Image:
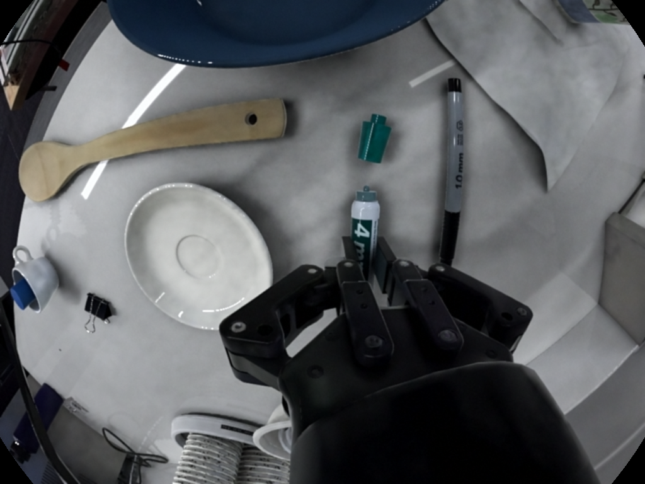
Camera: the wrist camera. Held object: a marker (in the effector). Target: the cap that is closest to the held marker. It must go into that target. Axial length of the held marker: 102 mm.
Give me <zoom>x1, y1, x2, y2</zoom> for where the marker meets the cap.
<zoom>300, 120, 440, 260</zoom>
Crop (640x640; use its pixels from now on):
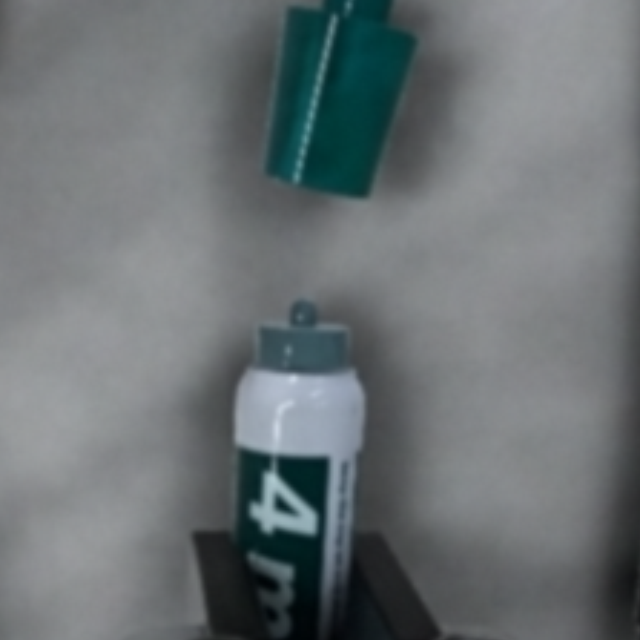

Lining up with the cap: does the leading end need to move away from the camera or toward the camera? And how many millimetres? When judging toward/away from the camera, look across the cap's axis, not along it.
Can't tell exactly from this view: somewhere between 12.0 mm toward and 7.0 mm away. A closer look or another angle would help.

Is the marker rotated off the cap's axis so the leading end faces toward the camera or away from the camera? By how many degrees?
Away, 7 degrees
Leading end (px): (304, 298)
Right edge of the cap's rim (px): (365, 197)
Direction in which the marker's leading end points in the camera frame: [0.01, -0.96, -0.28]
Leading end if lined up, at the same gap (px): (289, 295)
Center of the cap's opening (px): (316, 185)

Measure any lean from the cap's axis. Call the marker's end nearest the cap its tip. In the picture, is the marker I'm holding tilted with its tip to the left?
Yes

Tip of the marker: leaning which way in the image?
Left

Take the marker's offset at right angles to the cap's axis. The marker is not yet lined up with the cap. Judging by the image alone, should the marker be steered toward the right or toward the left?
Toward the left
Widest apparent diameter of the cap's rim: 101 px
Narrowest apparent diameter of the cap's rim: 9 px
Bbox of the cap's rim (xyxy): [267, 172, 365, 198]
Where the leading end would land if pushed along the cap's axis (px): (330, 188)
